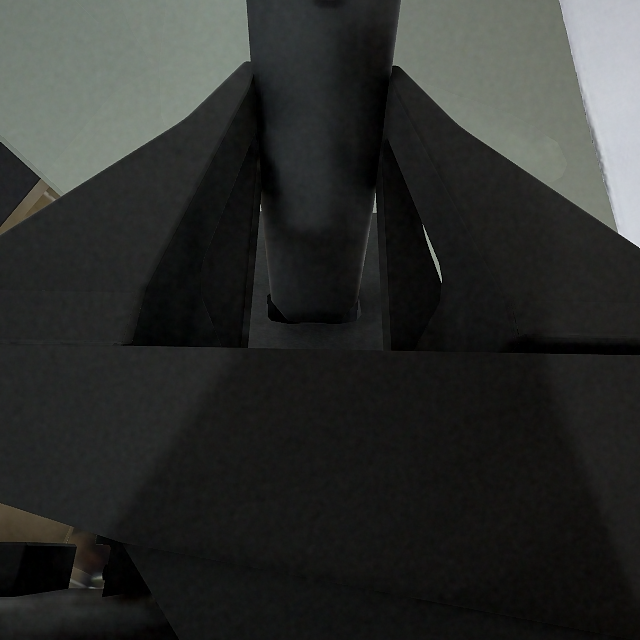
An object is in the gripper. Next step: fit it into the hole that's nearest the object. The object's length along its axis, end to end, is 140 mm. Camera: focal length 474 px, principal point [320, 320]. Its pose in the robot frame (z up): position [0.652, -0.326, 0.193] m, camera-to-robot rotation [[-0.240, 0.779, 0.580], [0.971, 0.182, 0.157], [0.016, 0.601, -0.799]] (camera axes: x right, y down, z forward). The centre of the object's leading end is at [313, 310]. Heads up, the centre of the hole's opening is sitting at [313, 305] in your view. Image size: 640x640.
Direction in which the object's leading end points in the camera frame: [-0.03, 0.68, 0.74]
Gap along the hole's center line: 2.2 mm
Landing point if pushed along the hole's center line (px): [313, 316]
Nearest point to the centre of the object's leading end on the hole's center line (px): [313, 299]

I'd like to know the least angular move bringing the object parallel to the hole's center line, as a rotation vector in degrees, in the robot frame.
[2, -10, 0]

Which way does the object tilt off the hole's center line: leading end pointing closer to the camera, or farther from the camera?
Farther

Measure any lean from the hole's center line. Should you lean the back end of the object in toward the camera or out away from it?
away

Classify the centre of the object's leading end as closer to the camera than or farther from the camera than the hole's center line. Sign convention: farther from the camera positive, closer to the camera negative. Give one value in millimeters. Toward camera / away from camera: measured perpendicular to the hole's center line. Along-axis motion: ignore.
-6.1

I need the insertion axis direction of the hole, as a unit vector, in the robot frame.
[0.98, 0.22, 0.00]

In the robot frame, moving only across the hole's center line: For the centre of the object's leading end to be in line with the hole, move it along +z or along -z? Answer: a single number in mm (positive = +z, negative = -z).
-6.1

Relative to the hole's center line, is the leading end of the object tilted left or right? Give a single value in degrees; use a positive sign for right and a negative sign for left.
-0.6
